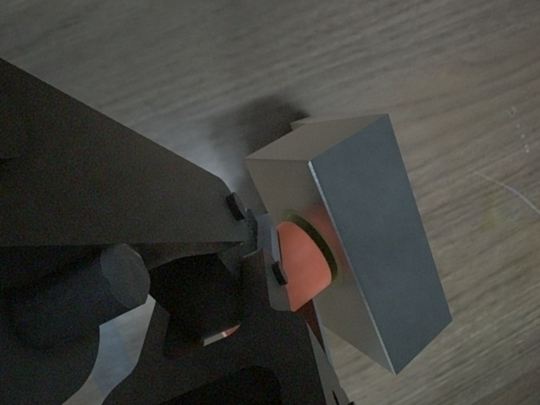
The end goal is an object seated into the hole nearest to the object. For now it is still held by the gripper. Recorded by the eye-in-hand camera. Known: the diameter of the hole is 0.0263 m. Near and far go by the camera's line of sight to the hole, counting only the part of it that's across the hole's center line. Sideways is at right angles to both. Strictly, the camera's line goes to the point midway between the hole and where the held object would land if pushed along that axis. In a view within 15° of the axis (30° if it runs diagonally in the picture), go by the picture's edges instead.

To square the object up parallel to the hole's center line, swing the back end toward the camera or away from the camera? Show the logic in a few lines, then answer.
If it were straight, the object would be seen about 69° from end-on
It's seen about 71° from end-on
Its back end leans 71 - 69 = 2° away from the camera, so its leading end points toward the camera
Final answer: toward
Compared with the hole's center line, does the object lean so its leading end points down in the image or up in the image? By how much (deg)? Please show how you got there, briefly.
Leading end at (305, 252)
10 mm back along its center line: (282, 270)
If it were straight, that would be at (281, 269)
The difference has a component of 0.5 px down in the image
At about 3.16 px/mm, that's 0.5 / 3.16 = 0.2 mm
Its back end leans asin(0.2 / 10) = 1° that way, so its leading end points up in the image
Final answer: up, 1°
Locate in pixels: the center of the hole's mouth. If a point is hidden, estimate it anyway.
(310, 247)
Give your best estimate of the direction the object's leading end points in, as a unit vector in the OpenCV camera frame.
[0.79, -0.52, 0.32]
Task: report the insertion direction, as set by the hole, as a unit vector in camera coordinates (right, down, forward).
[0.79, -0.50, 0.35]
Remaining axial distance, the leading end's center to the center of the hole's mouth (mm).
2.9 mm
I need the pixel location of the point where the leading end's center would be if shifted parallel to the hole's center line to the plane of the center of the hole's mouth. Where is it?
(312, 247)
